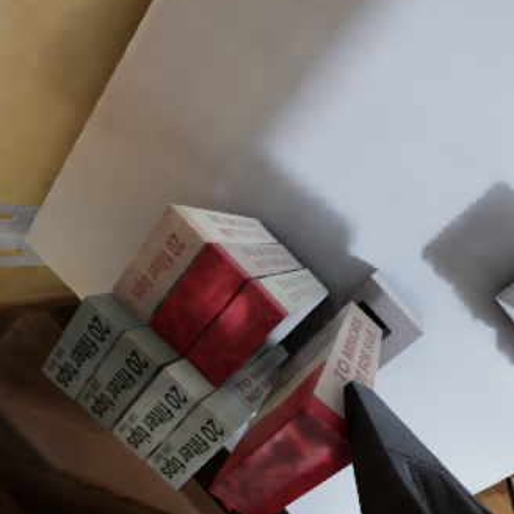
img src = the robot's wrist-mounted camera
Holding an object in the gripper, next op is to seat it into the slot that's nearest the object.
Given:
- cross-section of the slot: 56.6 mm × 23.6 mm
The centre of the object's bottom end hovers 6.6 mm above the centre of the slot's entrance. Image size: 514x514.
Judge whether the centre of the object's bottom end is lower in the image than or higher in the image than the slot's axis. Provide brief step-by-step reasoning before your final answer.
Leading end at (331, 348), slot at (339, 349)
Gap along the axis ≈ 6.6 mm
Pushed straight in, it lands at (334, 345)
Its miss has a component of 4.0 px up in the image
Scale that way ≈ 1.72 px/mm
Offset = 4.0 / 1.72 = 2.3 mm
Answer: Higher
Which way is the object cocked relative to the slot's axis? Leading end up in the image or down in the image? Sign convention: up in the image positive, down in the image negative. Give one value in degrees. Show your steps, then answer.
Leading end at (331, 348)
50 mm back along its center line: (308, 403)
If it were straight, that would be at (304, 383)
The difference has a component of 20.5 px down in the image
At about 2.26 px/mm, that's 20.5 / 2.26 = 9.1 mm
Its rear end leans asin(9.1 / 50) = 10° that way, so its leading end points up in the image
Answer: 10
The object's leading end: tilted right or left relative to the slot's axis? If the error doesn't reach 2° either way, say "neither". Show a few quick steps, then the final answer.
Leading end at (331, 348)
50 mm back along its center line: (308, 403)
If it were straight, that would be at (304, 383)
The difference has a component of 3.1 px right
At about 2.38 px/mm, that's 3.1 / 2.38 = 1.3 mm
Its rear end leans asin(1.3 / 50) = 1° that way, so its leading end points left
Answer: neither
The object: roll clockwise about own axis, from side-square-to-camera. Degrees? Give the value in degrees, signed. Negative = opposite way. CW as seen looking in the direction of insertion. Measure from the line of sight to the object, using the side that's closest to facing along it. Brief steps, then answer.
Across its leading end, its midline runs from (316, 334) to (346, 361)
Square to the camera, that would run from (312, 340) to (350, 356)
So it's rolled about 22° clockwise
Answer: 22
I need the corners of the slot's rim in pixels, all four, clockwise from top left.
(292, 365), (362, 299), (392, 332), (320, 393)
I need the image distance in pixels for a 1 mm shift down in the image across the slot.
1.7
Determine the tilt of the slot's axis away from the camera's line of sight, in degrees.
20°
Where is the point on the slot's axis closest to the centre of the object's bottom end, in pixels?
(337, 352)
